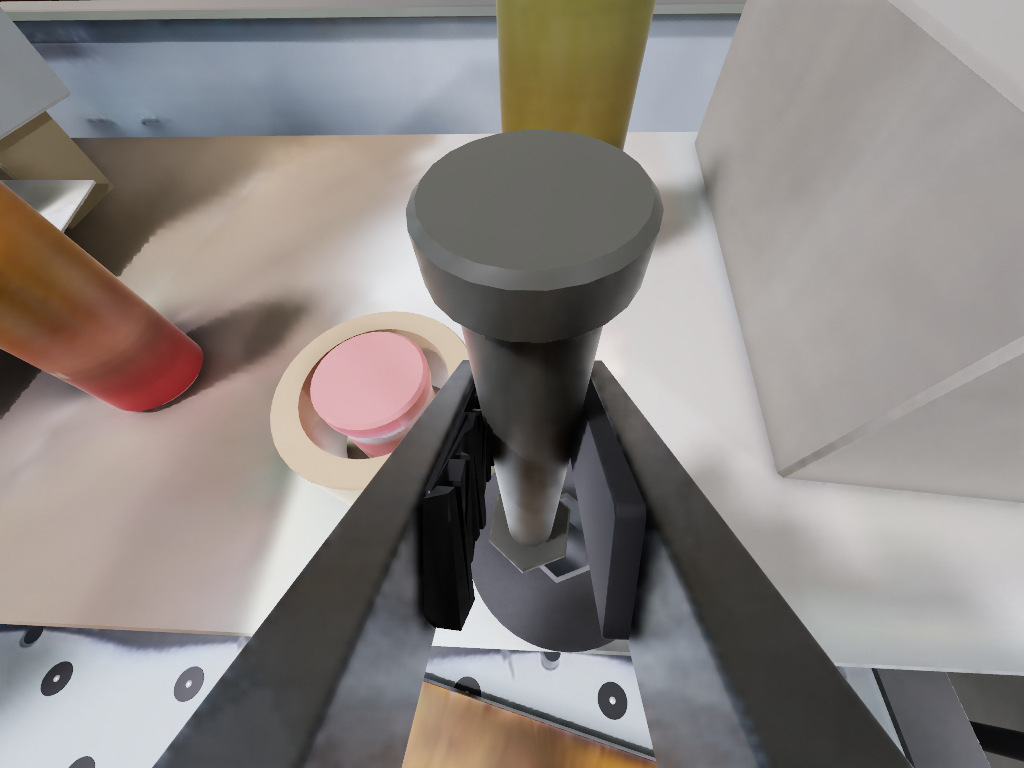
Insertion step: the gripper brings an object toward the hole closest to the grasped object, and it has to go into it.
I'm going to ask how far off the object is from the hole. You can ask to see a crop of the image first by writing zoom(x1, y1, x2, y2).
zoom(330, 310, 690, 670)
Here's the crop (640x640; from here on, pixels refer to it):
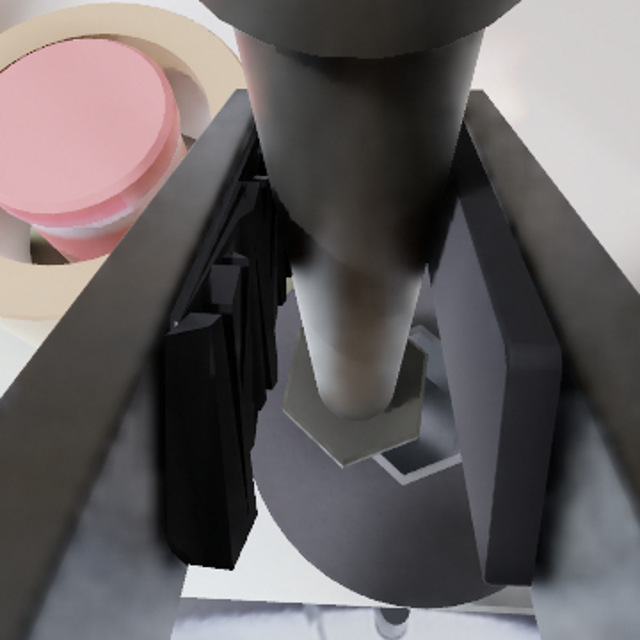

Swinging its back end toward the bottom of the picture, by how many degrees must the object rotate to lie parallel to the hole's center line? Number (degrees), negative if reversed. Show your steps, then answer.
Leading end at (355, 385)
50 mm back along its center line: (360, 321)
If it were straight, that would be at (358, 316)
The difference has a component of 4.6 px toward the bottom of the picture
At about 6.13 px/mm, that's 4.6 / 6.13 = 0.8 mm
Its back end leans asin(0.8 / 50) = 1° that way, so its leading end points toward the top of the picture
Answer: -1

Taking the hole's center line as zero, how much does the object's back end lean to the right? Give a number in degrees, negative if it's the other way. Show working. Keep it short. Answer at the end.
Leading end at (355, 385)
50 mm back along its center line: (360, 321)
If it were straight, that would be at (358, 316)
The difference has a component of 1.4 px to the right
At about 6.18 px/mm, that's 1.4 / 6.18 = 0.2 mm
Its back end leans asin(0.2 / 50) = 0° that way
Answer: 0

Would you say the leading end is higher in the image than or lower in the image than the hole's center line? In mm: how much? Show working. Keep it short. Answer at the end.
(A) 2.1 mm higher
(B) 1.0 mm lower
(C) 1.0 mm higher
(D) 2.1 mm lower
Leading end at (355, 385), hole at (412, 400)
Gap along the axis ≈ 26.9 mm
Pushed straight in, it lands at (354, 409)
Its miss has a component of 8.7 px toward the bottom of the picture
Scale that way ≈ 4.1 px/mm
Offset = 8.7 / 4.1 = 2.1 mm
Answer: D

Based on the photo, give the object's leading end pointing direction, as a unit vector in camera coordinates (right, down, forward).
[0.03, 0.53, 0.85]

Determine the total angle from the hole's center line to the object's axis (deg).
1
